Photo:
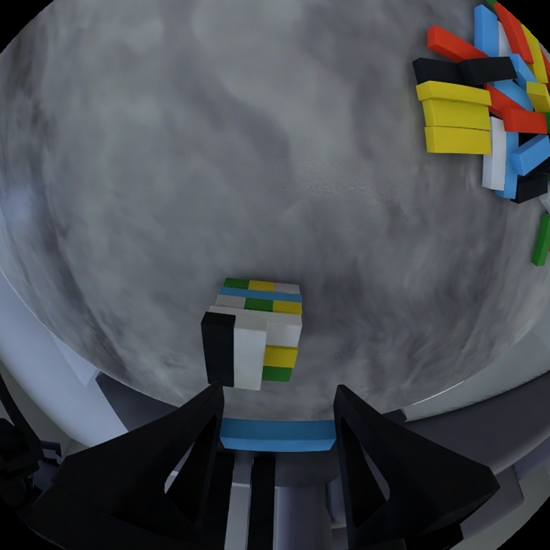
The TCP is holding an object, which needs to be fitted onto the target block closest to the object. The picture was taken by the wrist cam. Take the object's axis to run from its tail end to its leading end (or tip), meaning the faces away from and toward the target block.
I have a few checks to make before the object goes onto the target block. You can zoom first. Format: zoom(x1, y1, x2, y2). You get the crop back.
zoom(220, 300, 400, 480)
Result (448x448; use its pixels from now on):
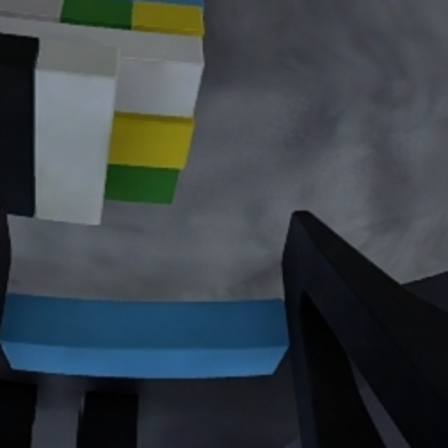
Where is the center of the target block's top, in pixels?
(149, 146)
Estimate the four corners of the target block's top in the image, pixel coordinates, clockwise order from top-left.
(109, 118), (195, 124), (185, 170), (105, 165)
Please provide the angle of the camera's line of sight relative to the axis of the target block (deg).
48°
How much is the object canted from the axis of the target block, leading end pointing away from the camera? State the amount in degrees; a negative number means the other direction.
-1
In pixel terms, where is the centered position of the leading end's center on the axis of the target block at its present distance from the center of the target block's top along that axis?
(146, 313)
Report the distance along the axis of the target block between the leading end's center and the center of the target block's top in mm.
44.6 mm
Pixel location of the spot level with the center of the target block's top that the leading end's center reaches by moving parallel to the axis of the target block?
(147, 151)
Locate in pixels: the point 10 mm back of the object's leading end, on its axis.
(143, 364)
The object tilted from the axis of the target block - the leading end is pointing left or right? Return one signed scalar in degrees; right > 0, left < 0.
0
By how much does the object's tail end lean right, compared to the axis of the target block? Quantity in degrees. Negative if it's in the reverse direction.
0
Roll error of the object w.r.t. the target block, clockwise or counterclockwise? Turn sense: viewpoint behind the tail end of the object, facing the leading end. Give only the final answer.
counterclockwise
